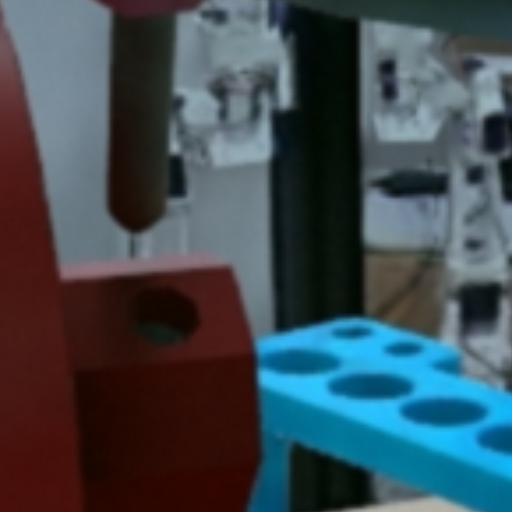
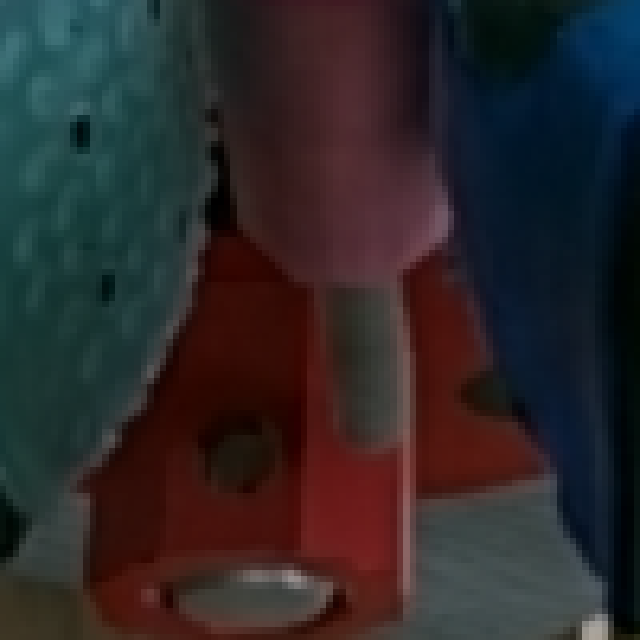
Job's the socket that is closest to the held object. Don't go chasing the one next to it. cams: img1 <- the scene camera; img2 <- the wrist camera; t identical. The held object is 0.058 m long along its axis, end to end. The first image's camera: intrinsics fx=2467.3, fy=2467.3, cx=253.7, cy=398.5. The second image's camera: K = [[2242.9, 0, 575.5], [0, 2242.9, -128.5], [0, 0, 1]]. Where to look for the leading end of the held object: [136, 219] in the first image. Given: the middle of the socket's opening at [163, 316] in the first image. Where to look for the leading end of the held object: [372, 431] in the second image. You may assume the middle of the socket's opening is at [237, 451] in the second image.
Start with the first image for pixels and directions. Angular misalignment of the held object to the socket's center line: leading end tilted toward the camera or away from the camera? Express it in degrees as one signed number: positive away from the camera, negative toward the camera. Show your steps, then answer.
Leading end at [136, 219]
20 mm back along its center line: [142, 55]
If it were straight, that would be at [163, 55]
The difference has a component of 3.3 px toward the camera
At about 9.51 px/mm, that's 3.3 / 9.51 = 0.3 mm
Its tail end leans asin(0.3 / 20) = 1° that way, so its leading end points away from the camera
Answer: 1
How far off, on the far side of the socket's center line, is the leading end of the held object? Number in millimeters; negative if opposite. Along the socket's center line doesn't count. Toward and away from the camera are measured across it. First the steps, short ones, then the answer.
The first image: leading end at [136, 219], socket at [163, 316]
The second image: leading end at [372, 431], socket at [237, 451]
Let g be the gap along the axis, d the offset away from the first image's camera, and s the offset to the right in the first image
s ≈ -3.6 mm
In the first image it looks 7.5 mm out along the axis: 0.61 g + 0.79 d + 0.01 s = 7.5
In the second image it looks -1.6 mm out along the axis: 0.37 g - 0.56 d - 0.74 s = -1.6
Solving: g = 1.3 mm, d = 8.5 mm
Answer: 8.5
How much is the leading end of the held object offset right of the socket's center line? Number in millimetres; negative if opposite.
-3.6
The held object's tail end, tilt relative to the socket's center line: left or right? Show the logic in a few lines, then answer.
Leading end at [136, 219]
20 mm back along its center line: [142, 55]
If it were straight, that would be at [163, 55]
The difference has a component of 20.0 px left
At about 13.02 px/mm, that's 20.0 / 13.02 = 1.5 mm
Its tail end leans asin(1.5 / 20) = 4° that way, so its leading end points right
Answer: Left
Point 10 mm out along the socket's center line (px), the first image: [178, 240]
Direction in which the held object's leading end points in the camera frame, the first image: [-0.06, 0.57, 0.82]
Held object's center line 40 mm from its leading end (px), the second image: [340, 102]
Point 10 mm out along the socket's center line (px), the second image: [221, 394]
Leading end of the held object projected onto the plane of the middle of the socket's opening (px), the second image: [373, 438]
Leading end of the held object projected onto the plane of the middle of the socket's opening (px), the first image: [134, 229]
